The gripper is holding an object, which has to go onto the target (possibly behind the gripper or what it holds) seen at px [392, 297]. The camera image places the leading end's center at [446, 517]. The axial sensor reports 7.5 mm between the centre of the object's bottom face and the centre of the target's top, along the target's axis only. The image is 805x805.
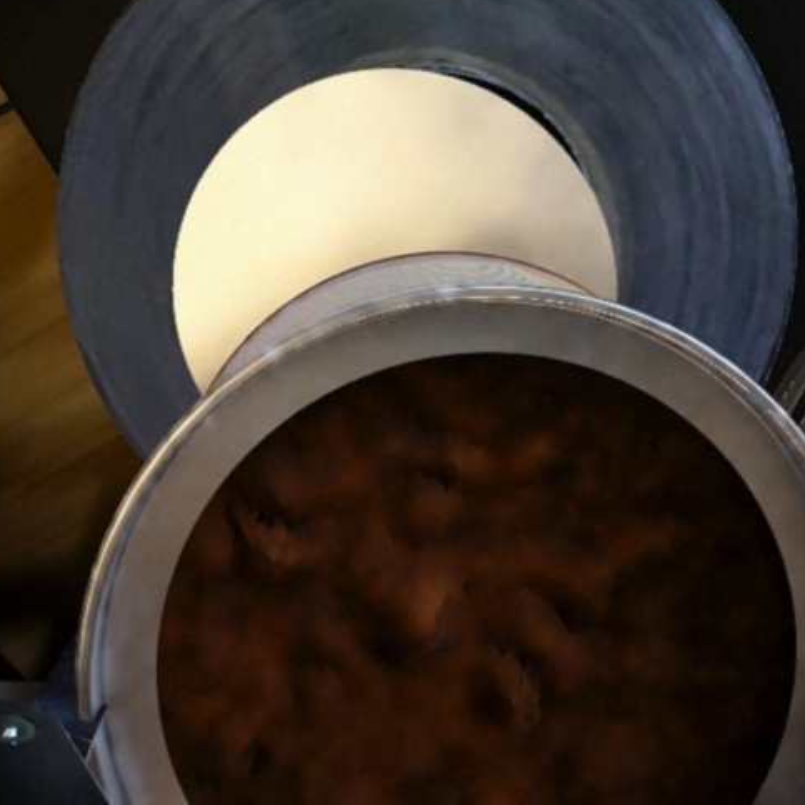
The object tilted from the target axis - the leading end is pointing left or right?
left
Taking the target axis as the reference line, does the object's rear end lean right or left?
right
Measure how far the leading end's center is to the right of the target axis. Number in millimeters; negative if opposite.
9.1
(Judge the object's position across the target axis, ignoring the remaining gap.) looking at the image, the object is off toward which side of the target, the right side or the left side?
the right side
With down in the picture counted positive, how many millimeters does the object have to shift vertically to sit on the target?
-34.2 mm
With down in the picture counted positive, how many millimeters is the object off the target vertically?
34.2 mm
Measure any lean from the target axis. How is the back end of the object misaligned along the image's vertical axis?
Tilted up
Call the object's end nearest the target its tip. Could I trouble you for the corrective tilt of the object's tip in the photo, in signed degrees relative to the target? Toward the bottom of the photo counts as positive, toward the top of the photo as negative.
-3°
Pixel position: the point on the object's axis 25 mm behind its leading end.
[459, 571]
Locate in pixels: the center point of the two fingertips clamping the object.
[405, 709]
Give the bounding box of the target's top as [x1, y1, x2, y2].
[173, 69, 616, 510]
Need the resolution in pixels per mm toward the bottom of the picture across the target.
6.2
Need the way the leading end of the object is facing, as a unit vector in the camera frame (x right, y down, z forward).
[-0.09, -0.13, 0.99]
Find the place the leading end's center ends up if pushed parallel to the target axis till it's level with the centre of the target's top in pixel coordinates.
[449, 502]
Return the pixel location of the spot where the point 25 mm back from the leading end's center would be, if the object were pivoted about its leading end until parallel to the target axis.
[432, 579]
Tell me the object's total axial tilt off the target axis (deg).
9
